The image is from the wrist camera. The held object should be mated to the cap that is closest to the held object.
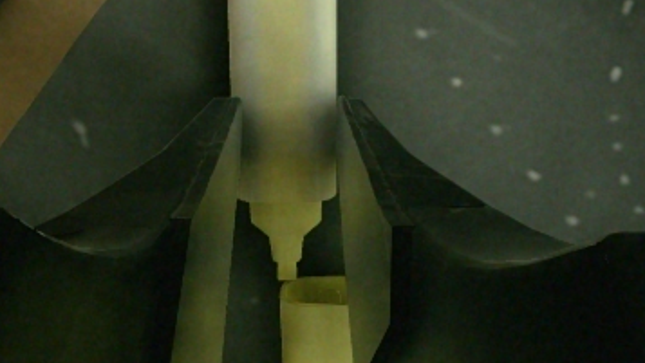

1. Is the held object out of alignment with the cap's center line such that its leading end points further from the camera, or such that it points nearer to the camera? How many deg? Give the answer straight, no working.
4° further
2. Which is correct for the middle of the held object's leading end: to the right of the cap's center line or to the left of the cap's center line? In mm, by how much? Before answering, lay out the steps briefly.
Leading end at (287, 279), cap at (329, 290)
Gap along the axis ≈ 2.2 mm
Pushed straight in, it lands at (287, 287)
Its miss has a component of 41.8 px to the left
Scale that way ≈ 4.16 px/mm
Offset = 41.8 / 4.16 = 10.0 mm
Final answer: 10.0 mm left
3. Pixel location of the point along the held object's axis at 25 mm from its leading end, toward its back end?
(285, 181)
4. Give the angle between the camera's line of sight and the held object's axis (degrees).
61
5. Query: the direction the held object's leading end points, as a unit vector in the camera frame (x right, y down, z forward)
[0.01, 0.97, 0.25]
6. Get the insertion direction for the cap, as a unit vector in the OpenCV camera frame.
[0.03, 0.98, 0.18]
